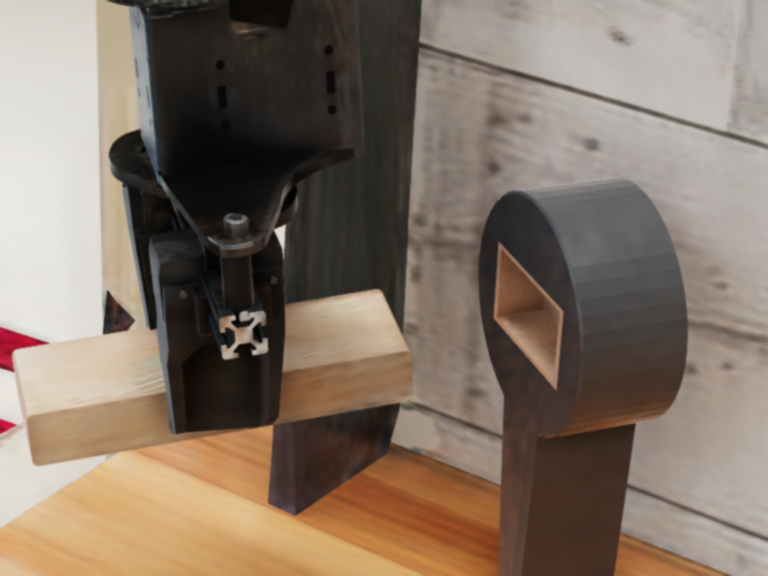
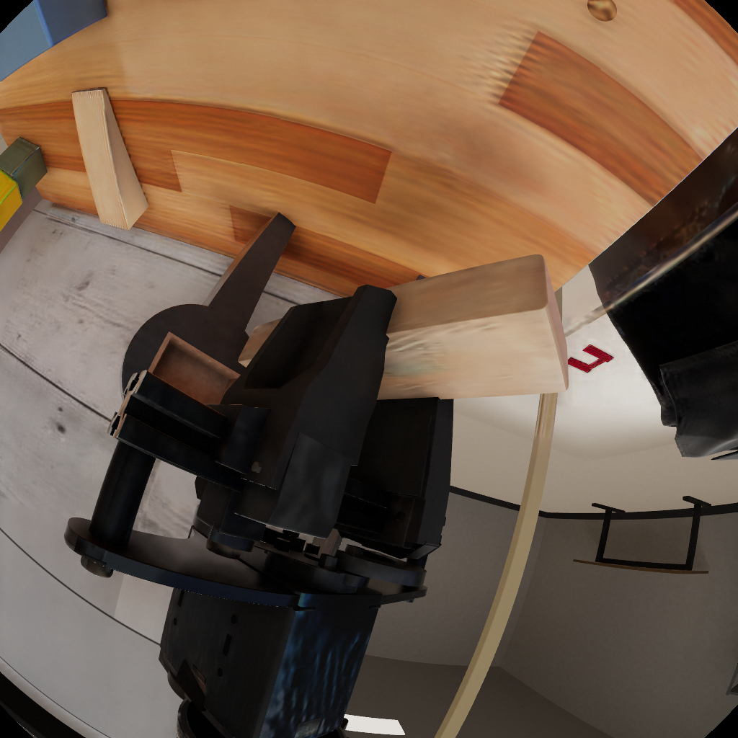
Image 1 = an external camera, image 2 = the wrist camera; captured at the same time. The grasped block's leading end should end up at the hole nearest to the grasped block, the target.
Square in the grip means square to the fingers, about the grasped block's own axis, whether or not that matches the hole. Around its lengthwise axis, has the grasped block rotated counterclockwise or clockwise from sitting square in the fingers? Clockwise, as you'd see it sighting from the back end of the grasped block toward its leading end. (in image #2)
clockwise
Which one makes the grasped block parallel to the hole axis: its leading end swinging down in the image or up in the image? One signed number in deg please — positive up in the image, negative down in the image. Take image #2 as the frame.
0
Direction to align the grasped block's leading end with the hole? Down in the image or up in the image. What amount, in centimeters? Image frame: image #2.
0.01 cm down
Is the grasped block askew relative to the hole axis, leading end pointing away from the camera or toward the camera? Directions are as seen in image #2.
toward
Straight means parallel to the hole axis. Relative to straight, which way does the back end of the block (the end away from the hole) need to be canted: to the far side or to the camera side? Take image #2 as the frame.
Camera side
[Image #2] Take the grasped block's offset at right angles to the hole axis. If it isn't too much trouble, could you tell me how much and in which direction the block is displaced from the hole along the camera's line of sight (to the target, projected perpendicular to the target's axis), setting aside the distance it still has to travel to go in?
22.5 mm away from the camera
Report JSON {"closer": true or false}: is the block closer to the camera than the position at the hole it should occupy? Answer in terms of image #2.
{"closer": false}
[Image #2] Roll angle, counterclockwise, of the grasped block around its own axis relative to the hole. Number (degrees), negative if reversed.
-2
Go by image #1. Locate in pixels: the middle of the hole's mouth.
(527, 314)
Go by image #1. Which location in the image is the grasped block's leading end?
(398, 343)
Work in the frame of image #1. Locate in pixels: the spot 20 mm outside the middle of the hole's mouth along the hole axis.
(448, 326)
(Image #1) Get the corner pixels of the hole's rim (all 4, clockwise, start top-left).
(501, 248), (559, 311), (553, 382), (496, 317)
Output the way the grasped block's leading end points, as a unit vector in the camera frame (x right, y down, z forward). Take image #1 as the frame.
[0.97, -0.17, 0.19]
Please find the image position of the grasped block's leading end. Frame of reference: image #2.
(275, 366)
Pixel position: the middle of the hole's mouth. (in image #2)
(195, 379)
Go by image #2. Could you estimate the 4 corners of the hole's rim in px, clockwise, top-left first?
(171, 336), (240, 377), (221, 419), (148, 380)
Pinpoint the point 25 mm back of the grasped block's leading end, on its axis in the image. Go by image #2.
(325, 359)
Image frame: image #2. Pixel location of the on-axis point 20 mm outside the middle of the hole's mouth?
(210, 376)
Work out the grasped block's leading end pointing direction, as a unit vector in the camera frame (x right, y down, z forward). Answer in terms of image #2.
[-0.79, 0.09, 0.61]
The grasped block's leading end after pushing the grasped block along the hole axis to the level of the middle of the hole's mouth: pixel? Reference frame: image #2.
(247, 371)
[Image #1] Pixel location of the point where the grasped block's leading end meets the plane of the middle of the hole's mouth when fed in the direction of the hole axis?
(492, 328)
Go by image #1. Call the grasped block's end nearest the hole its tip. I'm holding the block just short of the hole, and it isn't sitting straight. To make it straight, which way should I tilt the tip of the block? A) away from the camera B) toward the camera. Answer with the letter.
A
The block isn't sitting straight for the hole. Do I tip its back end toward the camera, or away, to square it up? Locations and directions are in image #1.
Toward
